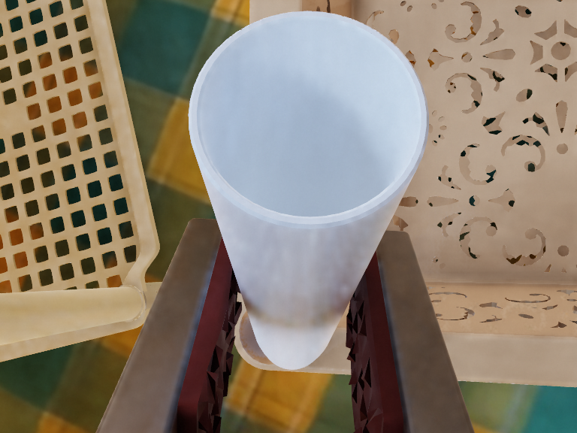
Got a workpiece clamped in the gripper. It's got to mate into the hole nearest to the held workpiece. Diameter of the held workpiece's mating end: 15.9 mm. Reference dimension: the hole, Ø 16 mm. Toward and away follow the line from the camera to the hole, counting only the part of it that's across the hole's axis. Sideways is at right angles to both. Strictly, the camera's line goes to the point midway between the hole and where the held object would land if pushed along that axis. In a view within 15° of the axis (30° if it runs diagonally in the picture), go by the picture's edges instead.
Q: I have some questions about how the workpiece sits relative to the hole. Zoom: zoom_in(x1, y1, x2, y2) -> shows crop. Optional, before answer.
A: zoom_in(70, 103, 400, 433)
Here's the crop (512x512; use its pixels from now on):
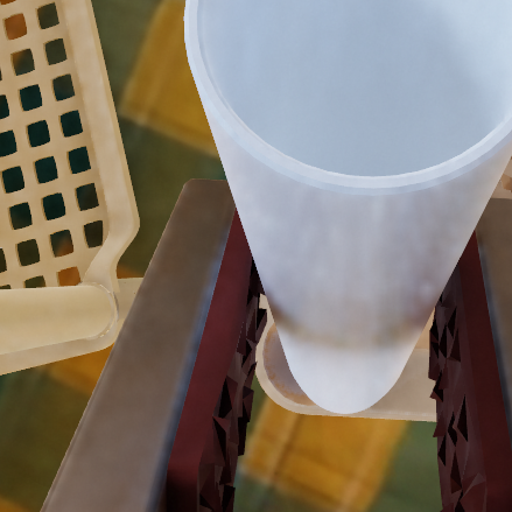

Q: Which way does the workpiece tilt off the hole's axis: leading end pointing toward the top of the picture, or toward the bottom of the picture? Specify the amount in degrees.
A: Down, 8 degrees

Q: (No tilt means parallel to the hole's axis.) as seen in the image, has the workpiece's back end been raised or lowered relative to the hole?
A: it's been raised.

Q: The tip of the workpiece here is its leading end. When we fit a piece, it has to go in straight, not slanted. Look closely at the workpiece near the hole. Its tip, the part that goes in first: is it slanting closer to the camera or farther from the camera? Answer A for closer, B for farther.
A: B

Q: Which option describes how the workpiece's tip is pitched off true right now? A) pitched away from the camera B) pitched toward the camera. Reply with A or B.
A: A

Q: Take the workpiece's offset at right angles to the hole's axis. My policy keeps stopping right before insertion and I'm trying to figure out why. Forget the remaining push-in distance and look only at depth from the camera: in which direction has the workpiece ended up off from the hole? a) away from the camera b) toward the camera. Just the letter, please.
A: b

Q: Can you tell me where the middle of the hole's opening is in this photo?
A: [309, 355]

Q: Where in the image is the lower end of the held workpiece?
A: [345, 364]

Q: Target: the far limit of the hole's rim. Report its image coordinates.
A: [265, 372]

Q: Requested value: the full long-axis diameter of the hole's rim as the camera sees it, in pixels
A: 100 px

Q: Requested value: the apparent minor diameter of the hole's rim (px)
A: 94 px

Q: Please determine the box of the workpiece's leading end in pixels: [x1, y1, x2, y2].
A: [296, 316, 393, 414]

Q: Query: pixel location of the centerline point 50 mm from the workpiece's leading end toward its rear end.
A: [349, 302]

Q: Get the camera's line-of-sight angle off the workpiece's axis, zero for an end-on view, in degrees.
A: 8 degrees

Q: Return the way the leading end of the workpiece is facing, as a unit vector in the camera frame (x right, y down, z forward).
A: [-0.01, 0.31, 0.95]

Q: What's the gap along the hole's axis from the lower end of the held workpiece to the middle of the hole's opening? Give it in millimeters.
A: 7 mm

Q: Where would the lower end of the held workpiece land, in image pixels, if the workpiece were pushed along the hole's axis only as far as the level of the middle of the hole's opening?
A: [356, 359]

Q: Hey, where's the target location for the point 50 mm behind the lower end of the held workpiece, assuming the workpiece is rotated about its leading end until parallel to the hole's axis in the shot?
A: [230, 415]
